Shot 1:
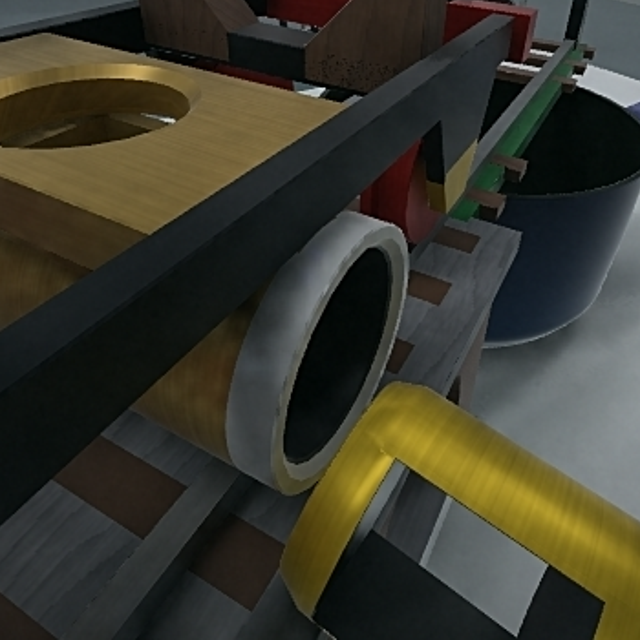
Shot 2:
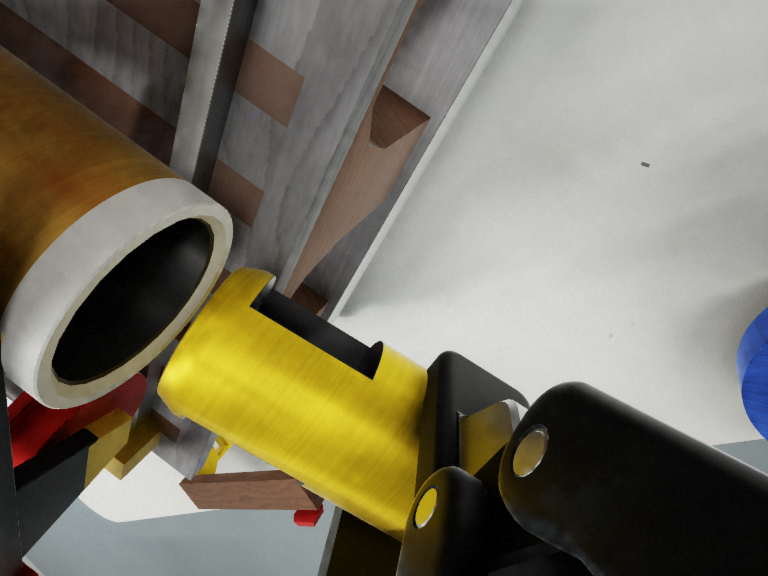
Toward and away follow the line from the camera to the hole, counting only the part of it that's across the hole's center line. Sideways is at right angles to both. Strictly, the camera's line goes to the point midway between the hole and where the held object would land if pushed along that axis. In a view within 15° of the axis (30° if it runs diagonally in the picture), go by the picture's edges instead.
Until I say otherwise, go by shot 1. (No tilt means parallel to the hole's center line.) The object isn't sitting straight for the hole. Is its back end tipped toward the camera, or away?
Away
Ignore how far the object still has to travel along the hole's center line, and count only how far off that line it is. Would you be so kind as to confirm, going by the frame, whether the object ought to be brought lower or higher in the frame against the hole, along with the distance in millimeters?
Higher, 15.0 mm
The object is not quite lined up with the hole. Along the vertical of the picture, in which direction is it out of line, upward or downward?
Downward
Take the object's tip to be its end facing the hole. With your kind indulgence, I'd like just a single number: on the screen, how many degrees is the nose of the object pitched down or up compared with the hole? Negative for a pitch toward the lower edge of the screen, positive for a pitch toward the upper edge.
+8°
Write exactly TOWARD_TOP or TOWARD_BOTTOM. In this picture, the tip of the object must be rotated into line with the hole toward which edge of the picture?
TOWARD_BOTTOM
